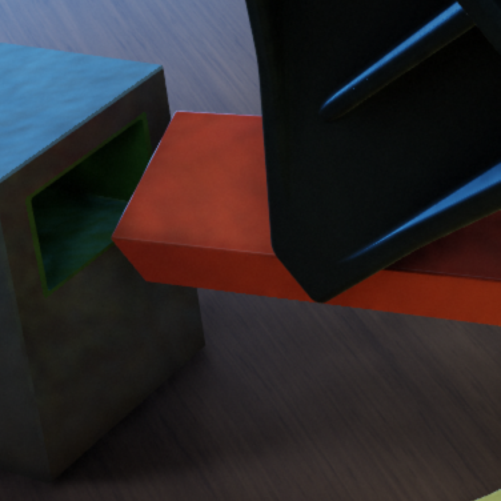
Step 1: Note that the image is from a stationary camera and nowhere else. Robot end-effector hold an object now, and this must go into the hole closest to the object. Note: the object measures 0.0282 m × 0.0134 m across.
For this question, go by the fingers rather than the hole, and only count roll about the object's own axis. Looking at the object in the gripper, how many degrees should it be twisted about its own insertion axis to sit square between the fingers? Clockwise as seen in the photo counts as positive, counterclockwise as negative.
26°

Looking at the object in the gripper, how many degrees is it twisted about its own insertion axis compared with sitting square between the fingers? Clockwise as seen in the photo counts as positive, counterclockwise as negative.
-26°

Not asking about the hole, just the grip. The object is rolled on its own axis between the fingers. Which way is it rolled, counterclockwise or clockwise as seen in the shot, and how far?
Counterclockwise, 26°

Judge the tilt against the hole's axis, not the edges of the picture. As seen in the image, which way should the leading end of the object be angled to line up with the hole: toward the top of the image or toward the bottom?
top

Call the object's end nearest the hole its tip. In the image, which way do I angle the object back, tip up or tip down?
Tip up

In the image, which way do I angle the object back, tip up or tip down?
Tip up

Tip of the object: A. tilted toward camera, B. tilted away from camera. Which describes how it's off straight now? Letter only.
B

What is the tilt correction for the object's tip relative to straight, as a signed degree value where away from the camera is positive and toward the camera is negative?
-3°

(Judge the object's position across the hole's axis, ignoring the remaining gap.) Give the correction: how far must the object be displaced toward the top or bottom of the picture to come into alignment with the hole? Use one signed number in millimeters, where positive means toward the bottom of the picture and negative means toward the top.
+3.5 mm

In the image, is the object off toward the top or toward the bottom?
Top

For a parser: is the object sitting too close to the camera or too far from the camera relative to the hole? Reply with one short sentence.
It is too far from the camera.

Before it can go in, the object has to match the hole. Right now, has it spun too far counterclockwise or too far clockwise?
counterclockwise

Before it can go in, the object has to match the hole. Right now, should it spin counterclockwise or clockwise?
clockwise

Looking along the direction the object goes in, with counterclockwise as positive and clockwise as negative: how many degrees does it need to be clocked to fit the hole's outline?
-28°
